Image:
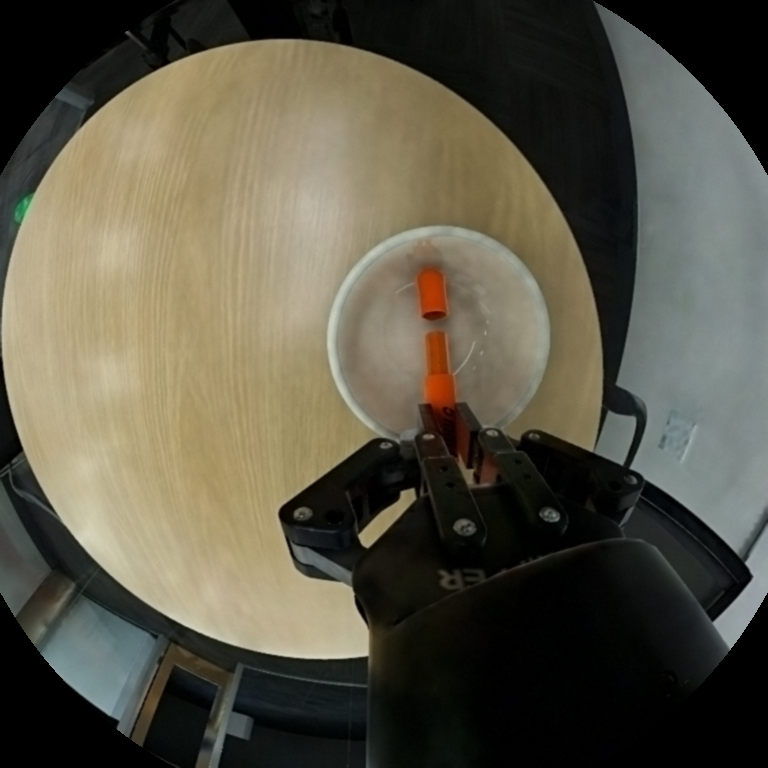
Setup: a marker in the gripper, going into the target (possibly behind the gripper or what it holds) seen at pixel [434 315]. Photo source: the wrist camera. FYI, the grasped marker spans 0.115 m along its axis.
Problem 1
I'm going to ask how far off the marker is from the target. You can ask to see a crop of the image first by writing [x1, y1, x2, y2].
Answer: [390, 280, 500, 390]
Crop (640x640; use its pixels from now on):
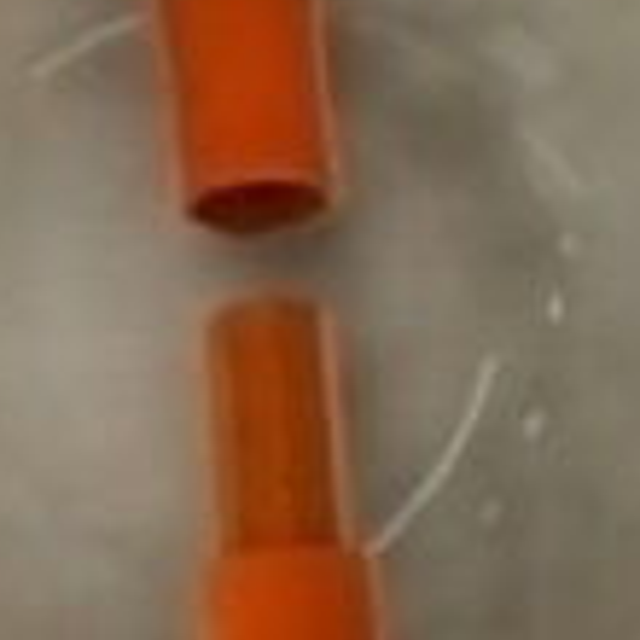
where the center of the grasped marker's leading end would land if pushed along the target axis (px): (257, 208)
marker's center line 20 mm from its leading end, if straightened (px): (284, 507)
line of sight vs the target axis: 68°
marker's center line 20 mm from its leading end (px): (283, 503)
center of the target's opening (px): (259, 206)
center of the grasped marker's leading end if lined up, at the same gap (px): (271, 320)
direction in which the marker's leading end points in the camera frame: [-0.02, -0.97, 0.24]
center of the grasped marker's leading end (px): (268, 322)
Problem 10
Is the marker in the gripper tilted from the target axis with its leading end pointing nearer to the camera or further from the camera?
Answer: further
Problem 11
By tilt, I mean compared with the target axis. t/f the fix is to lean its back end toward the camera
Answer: false
